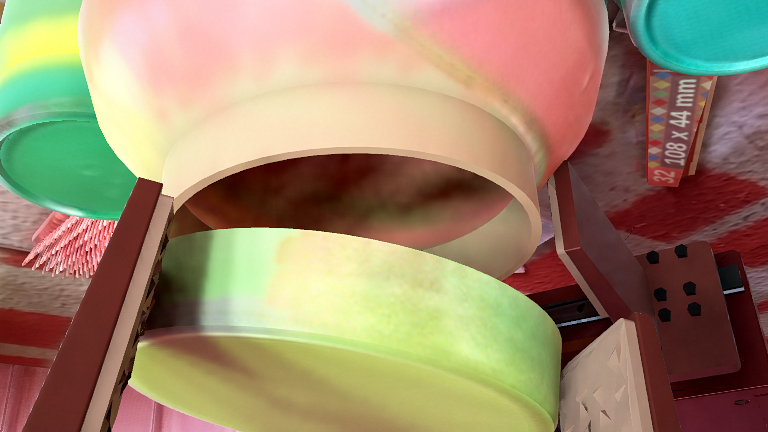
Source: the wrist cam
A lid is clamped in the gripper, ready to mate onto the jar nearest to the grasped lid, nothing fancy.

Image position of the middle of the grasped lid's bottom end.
(343, 327)
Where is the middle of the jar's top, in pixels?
(351, 249)
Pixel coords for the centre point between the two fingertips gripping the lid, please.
(389, 296)
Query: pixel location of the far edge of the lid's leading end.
(345, 385)
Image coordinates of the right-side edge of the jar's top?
(539, 246)
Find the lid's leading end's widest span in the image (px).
438 px
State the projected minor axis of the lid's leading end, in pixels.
148 px
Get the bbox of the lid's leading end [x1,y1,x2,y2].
[128, 228, 561, 392]
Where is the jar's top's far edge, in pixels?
(351, 317)
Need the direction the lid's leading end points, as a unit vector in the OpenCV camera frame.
[0.14, -0.88, 0.46]
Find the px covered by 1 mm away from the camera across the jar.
2.1
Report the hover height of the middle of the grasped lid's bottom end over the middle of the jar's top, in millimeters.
17 mm
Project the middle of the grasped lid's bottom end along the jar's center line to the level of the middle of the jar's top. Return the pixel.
(342, 249)
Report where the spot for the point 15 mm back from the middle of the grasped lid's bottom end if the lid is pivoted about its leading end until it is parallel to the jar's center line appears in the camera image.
(344, 403)
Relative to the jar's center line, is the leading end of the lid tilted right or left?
right
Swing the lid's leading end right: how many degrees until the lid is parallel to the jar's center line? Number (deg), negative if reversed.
-10
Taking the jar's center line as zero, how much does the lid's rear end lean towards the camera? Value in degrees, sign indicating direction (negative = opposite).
0
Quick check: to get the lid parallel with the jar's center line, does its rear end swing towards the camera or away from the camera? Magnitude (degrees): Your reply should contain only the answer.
0 deg
